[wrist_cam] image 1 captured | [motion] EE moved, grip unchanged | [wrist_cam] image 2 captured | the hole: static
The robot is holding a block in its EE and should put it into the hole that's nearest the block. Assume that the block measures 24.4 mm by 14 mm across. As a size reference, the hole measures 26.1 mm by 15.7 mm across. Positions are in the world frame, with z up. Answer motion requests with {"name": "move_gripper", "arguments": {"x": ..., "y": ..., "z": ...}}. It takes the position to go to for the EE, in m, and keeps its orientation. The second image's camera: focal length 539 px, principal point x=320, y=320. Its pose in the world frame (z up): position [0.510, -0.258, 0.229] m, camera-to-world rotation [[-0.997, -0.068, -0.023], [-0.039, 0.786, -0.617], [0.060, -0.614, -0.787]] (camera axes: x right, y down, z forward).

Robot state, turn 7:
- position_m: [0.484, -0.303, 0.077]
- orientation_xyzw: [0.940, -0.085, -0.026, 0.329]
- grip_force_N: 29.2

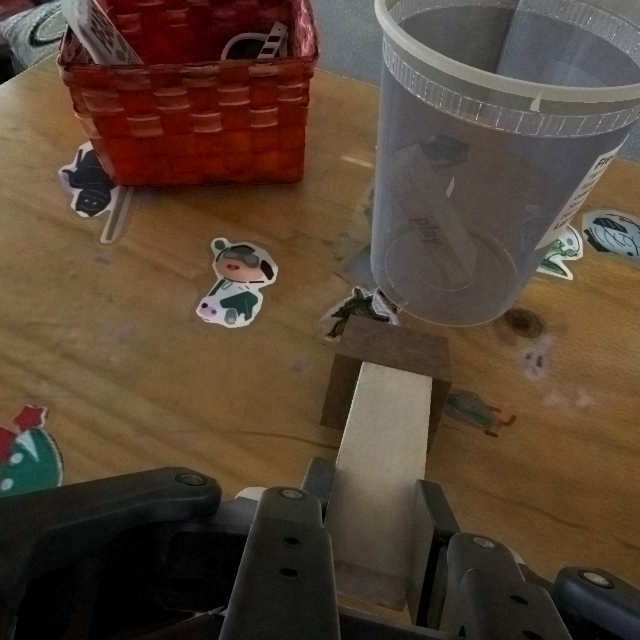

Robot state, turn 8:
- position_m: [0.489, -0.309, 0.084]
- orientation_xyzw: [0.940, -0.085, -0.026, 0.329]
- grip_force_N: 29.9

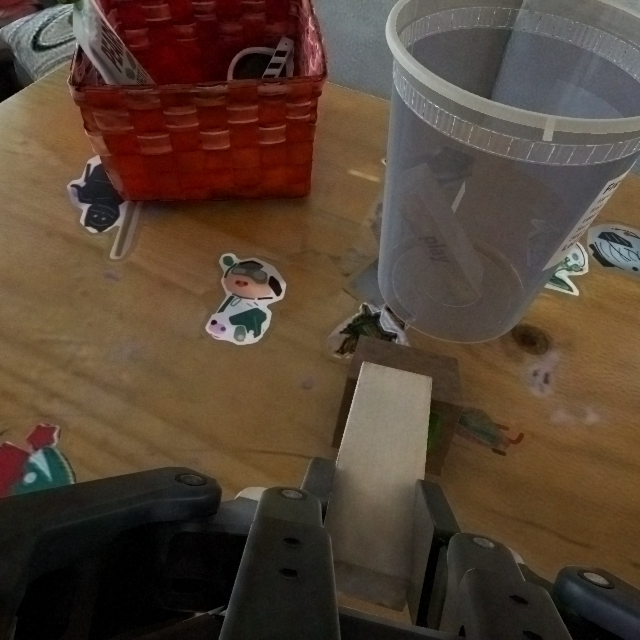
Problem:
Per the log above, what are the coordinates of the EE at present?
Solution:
[0.489, -0.309, 0.084]
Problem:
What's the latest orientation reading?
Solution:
[0.940, -0.085, -0.026, 0.329]
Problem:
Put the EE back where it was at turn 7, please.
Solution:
{"name": "move_gripper", "arguments": {"x": 0.484, "y": -0.303, "z": 0.077}}
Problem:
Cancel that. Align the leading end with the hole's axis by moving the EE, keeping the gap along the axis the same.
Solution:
{"name": "move_gripper", "arguments": {"x": 0.485, "y": -0.299, "z": 0.069}}
